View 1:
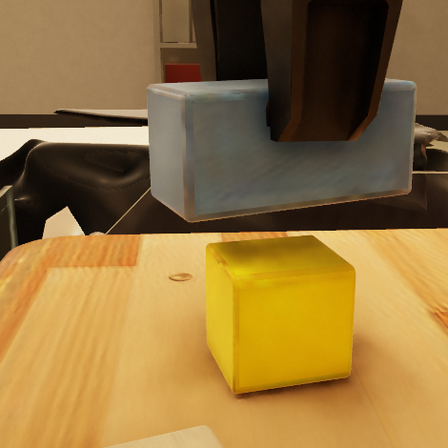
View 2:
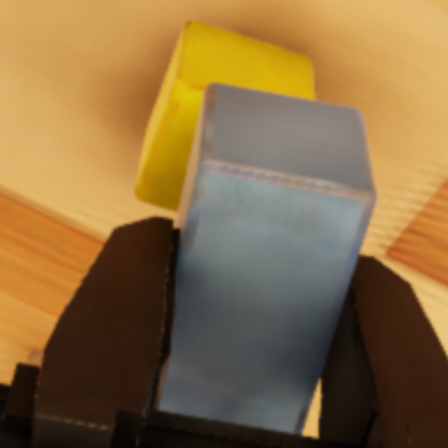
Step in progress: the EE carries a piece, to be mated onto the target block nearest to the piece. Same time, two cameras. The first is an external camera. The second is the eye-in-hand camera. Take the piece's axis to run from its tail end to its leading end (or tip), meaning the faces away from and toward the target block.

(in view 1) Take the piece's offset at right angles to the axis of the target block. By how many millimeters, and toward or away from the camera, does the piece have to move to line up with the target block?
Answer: 8.5 mm toward the camera.
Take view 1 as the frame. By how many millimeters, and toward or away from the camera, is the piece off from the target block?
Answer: 8.5 mm away from the camera.
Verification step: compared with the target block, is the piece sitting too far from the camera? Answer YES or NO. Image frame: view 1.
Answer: YES
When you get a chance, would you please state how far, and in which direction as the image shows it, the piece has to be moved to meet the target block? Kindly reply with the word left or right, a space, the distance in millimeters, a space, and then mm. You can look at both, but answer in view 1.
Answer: left 0.8 mm
